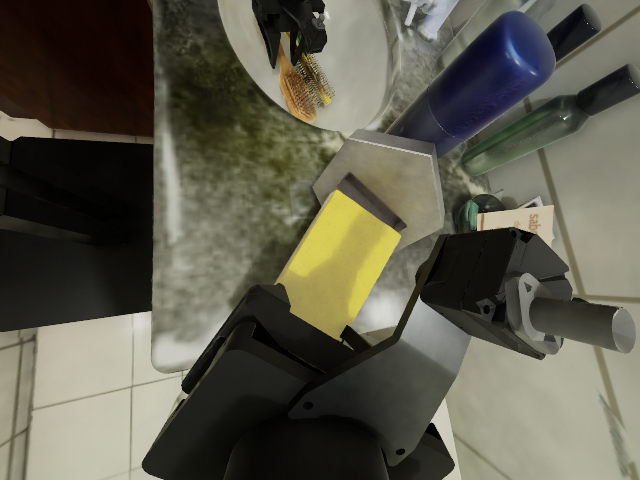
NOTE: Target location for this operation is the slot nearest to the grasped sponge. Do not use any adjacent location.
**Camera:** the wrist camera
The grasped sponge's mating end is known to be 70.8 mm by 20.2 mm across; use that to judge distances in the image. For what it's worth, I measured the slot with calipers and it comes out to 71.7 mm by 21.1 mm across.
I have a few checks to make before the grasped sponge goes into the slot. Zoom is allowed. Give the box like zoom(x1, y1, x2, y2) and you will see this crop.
zoom(220, 170, 450, 400)
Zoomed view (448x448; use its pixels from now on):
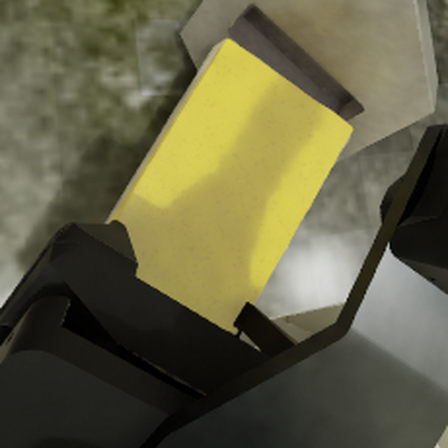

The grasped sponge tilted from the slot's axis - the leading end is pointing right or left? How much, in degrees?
right, 2°

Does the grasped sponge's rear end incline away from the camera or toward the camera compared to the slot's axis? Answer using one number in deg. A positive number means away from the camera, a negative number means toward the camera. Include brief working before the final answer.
If it were straight, the grasped sponge would be seen about 37° from end-on
It's seen about 72° from end-on
Its rear end leans 72 - 37 = 35° away from the camera, so its leading end points toward the camera
=> 35

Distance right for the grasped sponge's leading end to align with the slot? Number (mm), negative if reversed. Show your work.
Leading end at [285, 84], slot at [294, 69]
Gap along the axis ≈ 13.4 mm
Pushed straight in, it lands at [293, 69]
Its miss has a component of 1.1 px left
Scale that way ≈ 2.17 px/mm
Offset = 1.1 / 2.17 = 0.5 mm
=> 0.5

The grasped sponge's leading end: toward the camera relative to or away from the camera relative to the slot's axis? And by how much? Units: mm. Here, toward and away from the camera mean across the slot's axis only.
0.0 mm
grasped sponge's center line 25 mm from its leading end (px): [256, 132]
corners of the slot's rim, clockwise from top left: [251, 1], [367, 109], [333, 129], [225, 32]
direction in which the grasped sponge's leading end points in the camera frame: [0.52, -0.85, 0.09]
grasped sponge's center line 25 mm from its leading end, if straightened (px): [266, 118]
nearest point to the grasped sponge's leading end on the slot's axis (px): [286, 85]
